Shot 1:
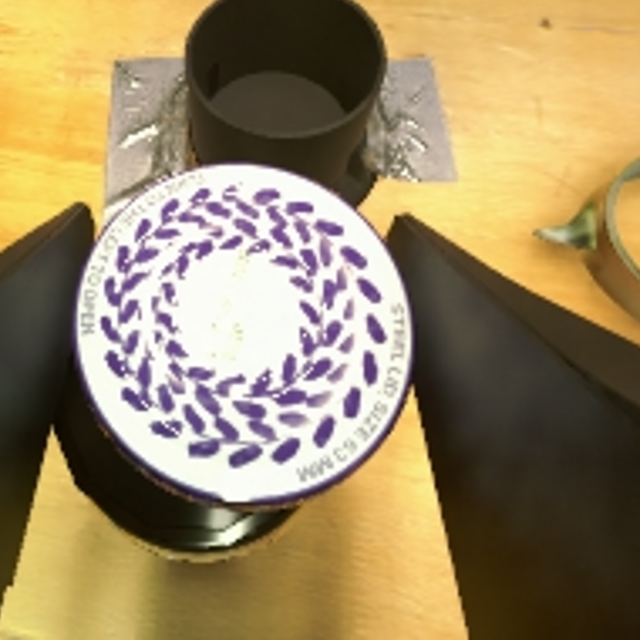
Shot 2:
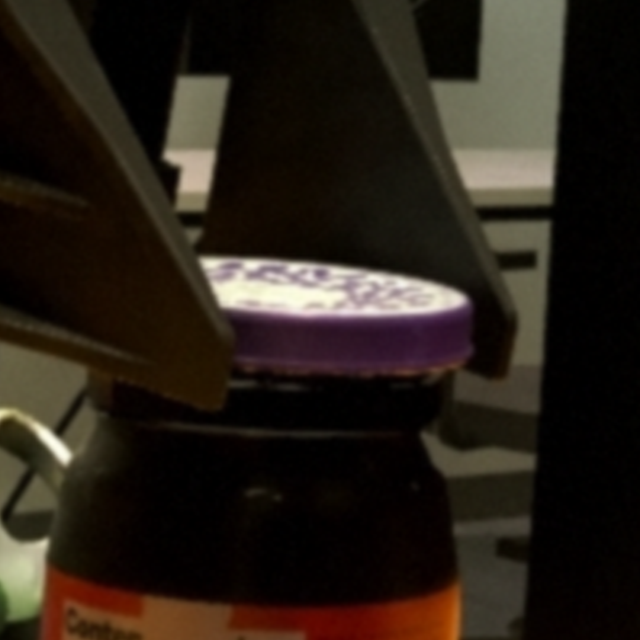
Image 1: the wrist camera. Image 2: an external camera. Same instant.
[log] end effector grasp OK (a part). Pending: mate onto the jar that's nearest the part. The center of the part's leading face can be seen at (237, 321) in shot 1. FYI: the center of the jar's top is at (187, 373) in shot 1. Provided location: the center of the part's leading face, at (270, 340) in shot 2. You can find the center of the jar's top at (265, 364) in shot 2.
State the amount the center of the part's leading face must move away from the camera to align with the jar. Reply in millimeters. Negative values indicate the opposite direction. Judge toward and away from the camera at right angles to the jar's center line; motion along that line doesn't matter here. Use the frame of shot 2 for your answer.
14

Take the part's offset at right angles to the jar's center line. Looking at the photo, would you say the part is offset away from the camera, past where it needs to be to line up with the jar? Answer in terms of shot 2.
No

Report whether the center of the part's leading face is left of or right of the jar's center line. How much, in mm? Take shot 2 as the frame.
1 mm right

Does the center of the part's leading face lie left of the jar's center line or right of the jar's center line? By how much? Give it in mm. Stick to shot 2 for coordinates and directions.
1 mm right

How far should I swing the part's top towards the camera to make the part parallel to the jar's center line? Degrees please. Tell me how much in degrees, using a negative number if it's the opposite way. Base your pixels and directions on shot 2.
-1.6

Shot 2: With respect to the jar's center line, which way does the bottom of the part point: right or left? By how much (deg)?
1.3° left
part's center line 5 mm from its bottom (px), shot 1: (237, 314)
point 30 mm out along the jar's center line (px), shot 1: (177, 347)
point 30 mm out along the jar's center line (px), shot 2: (274, 190)
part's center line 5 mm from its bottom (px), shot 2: (272, 310)
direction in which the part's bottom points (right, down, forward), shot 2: [-0.06, 0.99, 0.14]
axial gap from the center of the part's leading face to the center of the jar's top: 6 mm
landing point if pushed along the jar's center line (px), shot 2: (268, 375)
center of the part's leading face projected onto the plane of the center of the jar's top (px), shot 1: (236, 327)

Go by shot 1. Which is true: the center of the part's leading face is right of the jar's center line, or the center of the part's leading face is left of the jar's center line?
right

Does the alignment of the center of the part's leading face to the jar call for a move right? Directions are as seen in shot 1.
no
